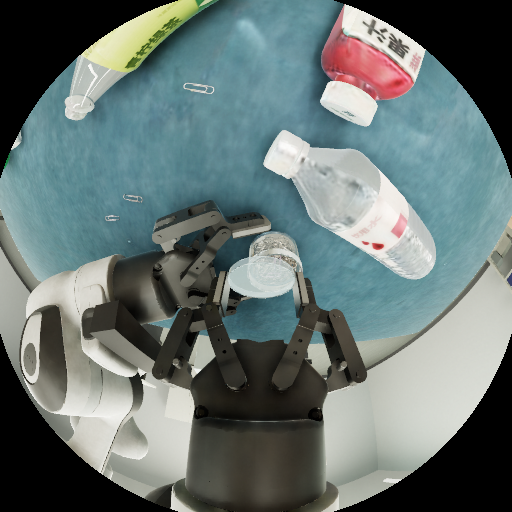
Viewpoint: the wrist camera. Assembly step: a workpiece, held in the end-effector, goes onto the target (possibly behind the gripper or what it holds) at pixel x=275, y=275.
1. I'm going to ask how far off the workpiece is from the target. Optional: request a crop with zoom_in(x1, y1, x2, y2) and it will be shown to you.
zoom_in(170, 210, 340, 380)
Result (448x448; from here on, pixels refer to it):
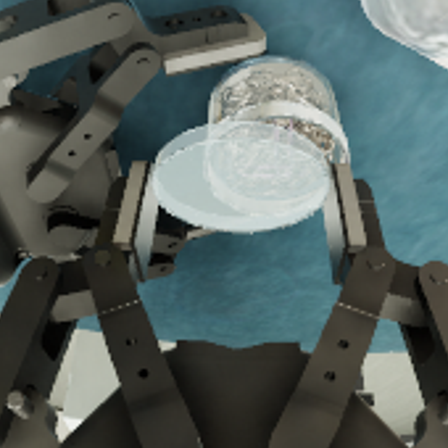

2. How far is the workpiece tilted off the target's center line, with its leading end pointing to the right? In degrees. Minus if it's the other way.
1

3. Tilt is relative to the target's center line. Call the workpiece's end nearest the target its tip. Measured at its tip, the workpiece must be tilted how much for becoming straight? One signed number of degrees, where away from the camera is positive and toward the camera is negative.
+10°

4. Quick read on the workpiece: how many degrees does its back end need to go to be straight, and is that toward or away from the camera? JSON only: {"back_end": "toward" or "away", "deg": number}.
{"back_end": "toward", "deg": 10}

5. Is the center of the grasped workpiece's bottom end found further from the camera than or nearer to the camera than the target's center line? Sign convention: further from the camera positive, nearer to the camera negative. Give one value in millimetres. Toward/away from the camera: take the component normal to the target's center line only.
-12.0

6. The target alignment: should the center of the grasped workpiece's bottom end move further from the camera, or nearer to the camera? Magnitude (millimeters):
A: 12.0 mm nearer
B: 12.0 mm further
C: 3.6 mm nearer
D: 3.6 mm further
B

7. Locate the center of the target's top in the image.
(277, 172)

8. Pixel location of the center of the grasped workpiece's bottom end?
(241, 176)

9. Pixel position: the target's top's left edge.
(203, 174)

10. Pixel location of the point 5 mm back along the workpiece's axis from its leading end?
(240, 188)

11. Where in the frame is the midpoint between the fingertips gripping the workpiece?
(240, 184)

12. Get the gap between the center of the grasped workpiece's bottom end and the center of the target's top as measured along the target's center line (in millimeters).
12.6 mm

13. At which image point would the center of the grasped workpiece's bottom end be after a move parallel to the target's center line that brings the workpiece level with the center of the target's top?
(241, 151)
